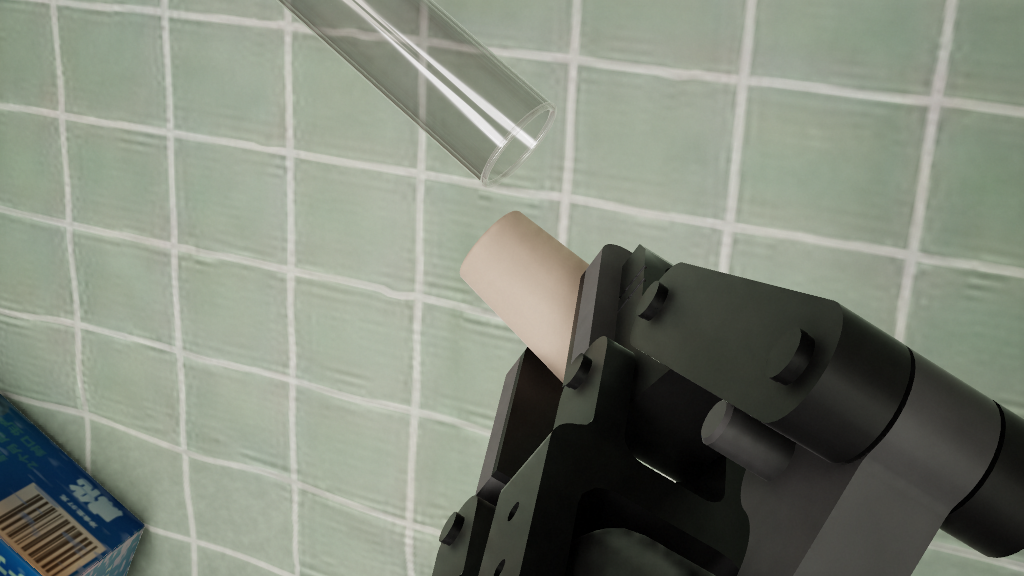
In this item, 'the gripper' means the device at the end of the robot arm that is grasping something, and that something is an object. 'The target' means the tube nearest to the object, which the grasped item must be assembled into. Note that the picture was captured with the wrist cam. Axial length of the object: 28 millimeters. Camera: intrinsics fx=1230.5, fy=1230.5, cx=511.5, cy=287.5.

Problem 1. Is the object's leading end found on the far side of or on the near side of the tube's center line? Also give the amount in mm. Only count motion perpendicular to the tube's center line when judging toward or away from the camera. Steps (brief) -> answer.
Leading end at (488, 242), tube at (521, 147)
Gap along the axis ≈ 8.8 mm
Pushed straight in, it lands at (451, 209)
Its miss has a component of 11.7 px to the near side
Scale that way ≈ 1.37 px/mm
Offset = 11.7 / 1.37 = 8.5 mm
So: 8.5 mm to the near side
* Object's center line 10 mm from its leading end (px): (530, 279)
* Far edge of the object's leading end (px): (496, 247)
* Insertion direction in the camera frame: [-0.73, -0.66, 0.17]
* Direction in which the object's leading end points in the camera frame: [-0.73, -0.66, 0.19]
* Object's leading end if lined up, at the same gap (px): (557, 179)
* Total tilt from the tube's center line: 1°
